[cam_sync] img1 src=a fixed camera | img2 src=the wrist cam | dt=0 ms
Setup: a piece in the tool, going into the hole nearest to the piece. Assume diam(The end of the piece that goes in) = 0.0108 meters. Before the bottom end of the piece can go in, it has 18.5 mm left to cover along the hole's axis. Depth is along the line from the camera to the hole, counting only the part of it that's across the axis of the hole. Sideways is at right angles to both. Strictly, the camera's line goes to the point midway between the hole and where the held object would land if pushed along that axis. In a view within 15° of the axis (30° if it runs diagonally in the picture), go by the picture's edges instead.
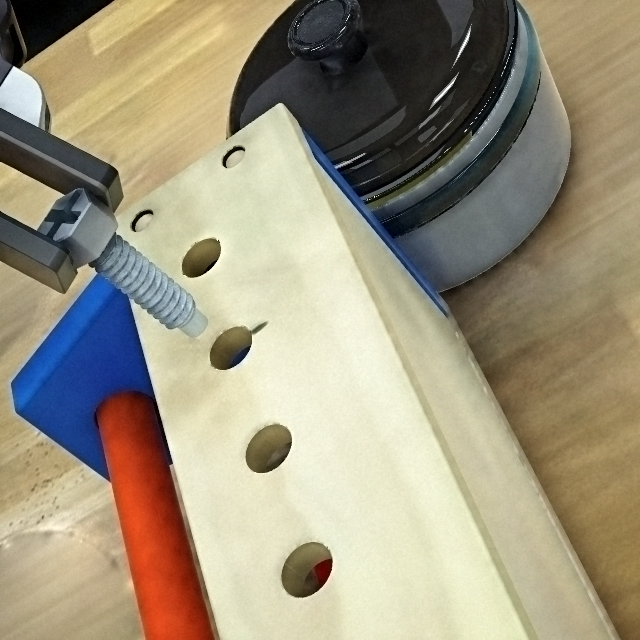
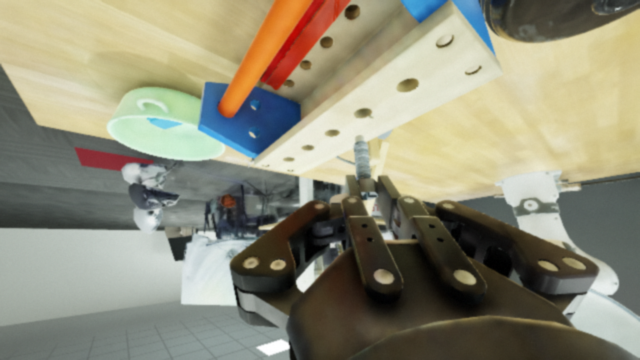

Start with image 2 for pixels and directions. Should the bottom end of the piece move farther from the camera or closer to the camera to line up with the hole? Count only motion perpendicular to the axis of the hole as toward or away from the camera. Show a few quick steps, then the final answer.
Image 2: leading end at [359, 137], hole at [362, 113]
Image 1: leading end at [198, 327], hole at [230, 347]
Let g be the gap along the axis, d the offset away from image 2's camera, and s the offset to the right in image 2
s ≈ -4.7 mm
In image 2 it looks 18.1 mm out along the axis: 0.85 g + 0.52 d + 0.01 s = 18.1
In image 1 it looks 9.9 mm out along the axis: 0.75 g - 0.57 d + 0.33 s = 9.9
Solving: g = 18.6 mm, d = 4.4 mm
Answer: Closer

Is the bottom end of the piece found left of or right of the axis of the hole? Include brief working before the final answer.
Leading end at [359, 137], hole at [362, 113]
Gap along the axis ≈ 18.5 mm
Pushed straight in, it lands at [357, 117]
Its miss has a component of 5.8 px left
Scale that way ≈ 1.24 px/mm
Offset = 5.8 / 1.24 = 4.7 mm
Answer: Left

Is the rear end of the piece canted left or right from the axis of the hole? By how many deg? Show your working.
Leading end at [359, 137]
50 mm back along its center line: [365, 194]
If it were straight, that would be at [364, 197]
The difference has a component of 1.3 px right
At about 1.38 px/mm, that's 1.3 / 1.38 = 0.9 mm
Its rear end leans asin(0.9 / 50) = 1° that way, so its leading end points left
Answer: Right, 1 degree

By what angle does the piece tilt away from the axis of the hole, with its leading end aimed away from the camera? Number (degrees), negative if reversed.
+9

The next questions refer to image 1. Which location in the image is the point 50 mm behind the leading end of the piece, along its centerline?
[66, 219]

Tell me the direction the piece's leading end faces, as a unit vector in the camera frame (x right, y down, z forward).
[0.61, 0.54, 0.58]

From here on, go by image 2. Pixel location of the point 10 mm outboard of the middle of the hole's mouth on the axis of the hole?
[364, 124]

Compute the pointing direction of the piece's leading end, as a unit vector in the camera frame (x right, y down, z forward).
[-0.02, -0.91, 0.42]

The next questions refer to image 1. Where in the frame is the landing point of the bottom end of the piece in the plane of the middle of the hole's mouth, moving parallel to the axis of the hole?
[236, 362]

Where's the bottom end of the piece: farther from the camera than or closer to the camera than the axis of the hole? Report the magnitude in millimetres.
Closer, 6.2 mm
